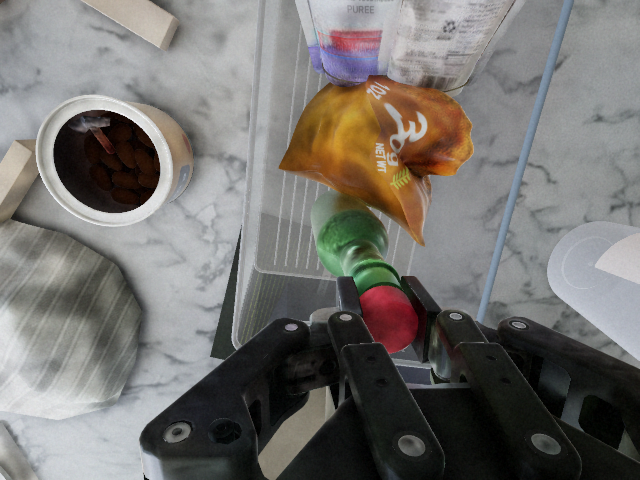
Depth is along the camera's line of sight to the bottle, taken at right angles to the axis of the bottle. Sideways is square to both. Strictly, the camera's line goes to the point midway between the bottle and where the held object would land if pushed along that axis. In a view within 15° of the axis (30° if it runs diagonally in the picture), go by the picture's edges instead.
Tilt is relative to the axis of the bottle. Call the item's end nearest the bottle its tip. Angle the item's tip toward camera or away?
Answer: away

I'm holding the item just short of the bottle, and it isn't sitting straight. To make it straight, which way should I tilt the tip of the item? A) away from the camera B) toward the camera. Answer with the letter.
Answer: A

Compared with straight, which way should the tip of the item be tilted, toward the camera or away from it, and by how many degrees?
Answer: Away from the camera, 3.8°

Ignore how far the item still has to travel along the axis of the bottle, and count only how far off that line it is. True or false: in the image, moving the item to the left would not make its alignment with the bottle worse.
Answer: False
